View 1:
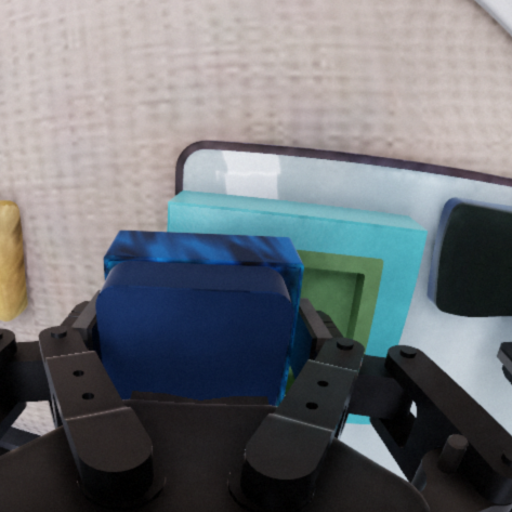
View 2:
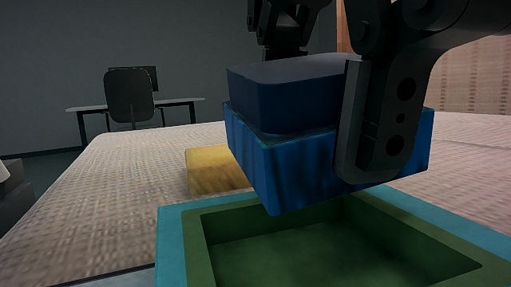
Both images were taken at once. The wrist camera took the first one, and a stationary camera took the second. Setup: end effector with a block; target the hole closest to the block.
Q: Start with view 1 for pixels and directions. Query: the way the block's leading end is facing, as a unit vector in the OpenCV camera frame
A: [0.04, -0.38, 0.93]
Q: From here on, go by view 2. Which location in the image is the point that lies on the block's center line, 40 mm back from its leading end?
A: (310,66)
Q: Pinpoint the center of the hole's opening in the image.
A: (310,237)
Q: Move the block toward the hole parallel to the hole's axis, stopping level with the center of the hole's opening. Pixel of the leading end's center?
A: (314,196)
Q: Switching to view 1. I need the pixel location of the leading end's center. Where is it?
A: (204,307)
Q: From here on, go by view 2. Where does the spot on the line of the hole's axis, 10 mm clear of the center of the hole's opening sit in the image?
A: (309,208)
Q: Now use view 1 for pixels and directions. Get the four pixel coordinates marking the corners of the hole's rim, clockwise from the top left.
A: (208,255), (370,274), (337,400), (198,383)
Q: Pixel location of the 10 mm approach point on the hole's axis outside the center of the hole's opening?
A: (279,347)
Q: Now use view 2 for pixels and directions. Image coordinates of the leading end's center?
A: (313,158)
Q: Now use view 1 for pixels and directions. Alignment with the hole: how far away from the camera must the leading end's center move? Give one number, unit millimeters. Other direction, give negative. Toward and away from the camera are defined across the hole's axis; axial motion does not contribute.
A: 16.7
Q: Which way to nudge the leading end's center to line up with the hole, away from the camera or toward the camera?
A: Away
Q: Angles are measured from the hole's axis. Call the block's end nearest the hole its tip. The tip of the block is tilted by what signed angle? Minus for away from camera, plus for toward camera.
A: +4°
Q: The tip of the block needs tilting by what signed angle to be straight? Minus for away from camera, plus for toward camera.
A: -4°
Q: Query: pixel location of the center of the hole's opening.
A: (279,335)
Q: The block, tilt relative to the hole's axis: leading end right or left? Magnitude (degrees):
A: Left, 10°
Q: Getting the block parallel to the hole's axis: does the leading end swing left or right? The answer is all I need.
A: Right
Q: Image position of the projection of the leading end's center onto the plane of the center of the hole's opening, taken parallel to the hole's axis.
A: (211,290)
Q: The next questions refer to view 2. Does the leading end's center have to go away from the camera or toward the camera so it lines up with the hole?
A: Toward
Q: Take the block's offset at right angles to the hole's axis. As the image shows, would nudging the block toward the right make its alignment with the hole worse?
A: Yes
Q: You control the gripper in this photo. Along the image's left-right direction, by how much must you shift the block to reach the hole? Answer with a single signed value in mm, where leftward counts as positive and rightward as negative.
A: +2.1 mm
